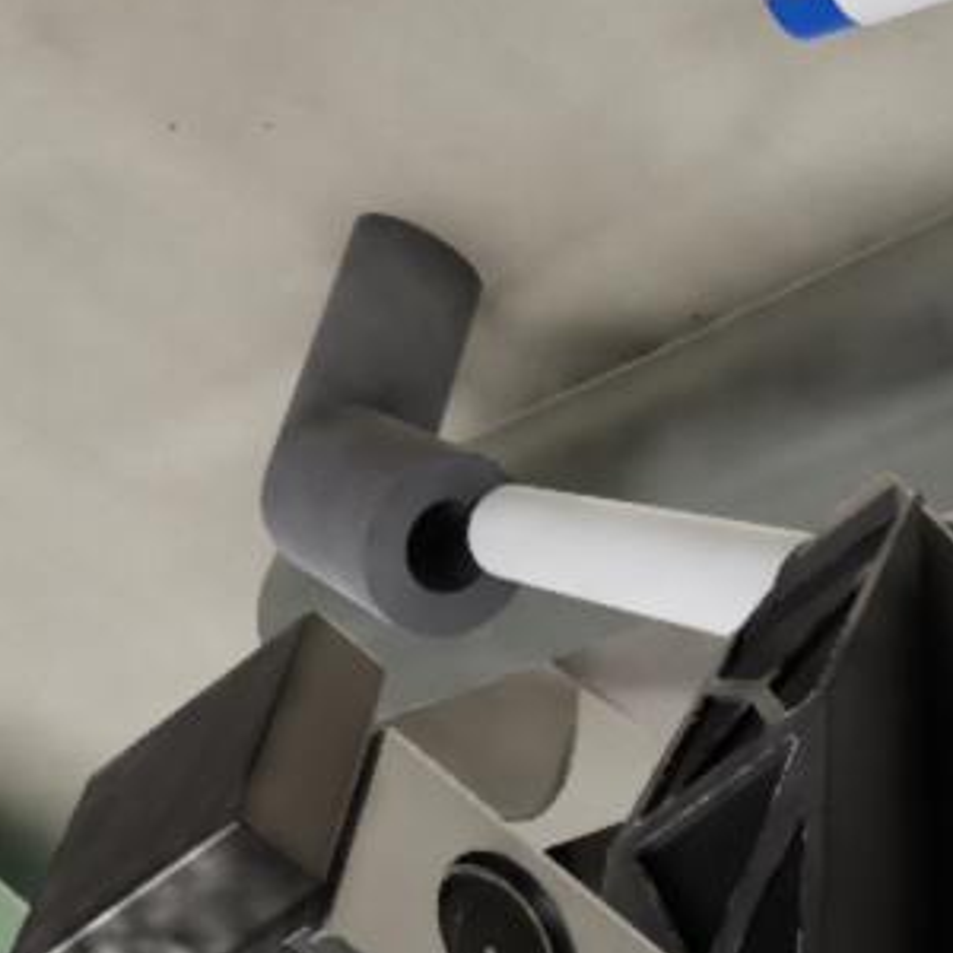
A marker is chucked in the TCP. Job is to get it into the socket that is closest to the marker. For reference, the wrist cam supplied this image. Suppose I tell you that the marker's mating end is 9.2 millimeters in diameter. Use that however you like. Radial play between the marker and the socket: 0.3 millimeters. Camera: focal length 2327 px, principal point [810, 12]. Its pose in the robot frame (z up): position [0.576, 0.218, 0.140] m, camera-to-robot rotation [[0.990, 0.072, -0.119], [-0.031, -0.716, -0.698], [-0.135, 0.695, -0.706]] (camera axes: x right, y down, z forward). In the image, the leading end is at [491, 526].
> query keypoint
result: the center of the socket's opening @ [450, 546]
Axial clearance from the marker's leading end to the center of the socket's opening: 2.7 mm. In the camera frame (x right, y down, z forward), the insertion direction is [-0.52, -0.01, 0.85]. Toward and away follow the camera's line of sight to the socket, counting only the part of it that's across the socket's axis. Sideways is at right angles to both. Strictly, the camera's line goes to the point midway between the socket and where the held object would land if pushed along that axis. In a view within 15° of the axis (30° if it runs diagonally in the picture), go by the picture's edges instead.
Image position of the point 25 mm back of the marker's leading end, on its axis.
[587, 547]

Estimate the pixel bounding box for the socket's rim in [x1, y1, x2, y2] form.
[405, 498, 493, 593]

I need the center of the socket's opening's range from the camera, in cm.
25.1 cm

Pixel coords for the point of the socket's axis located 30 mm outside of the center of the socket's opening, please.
[576, 611]

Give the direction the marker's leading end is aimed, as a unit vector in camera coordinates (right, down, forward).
[-0.48, 0.12, 0.87]

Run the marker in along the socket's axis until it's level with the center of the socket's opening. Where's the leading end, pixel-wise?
[481, 521]

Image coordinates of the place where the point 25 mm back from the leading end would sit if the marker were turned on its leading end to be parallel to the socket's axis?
[599, 579]

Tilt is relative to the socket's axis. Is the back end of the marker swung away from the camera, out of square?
No

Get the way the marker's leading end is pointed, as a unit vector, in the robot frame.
[-0.57, -0.68, -0.47]

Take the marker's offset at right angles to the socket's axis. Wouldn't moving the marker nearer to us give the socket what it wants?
Yes

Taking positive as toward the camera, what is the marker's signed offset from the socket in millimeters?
-1.9 mm

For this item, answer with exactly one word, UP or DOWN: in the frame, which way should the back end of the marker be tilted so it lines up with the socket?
DOWN

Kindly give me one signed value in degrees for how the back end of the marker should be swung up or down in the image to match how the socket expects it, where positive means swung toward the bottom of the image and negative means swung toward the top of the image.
+5°

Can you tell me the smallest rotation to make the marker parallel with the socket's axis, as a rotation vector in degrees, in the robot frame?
[5, -1, -5]
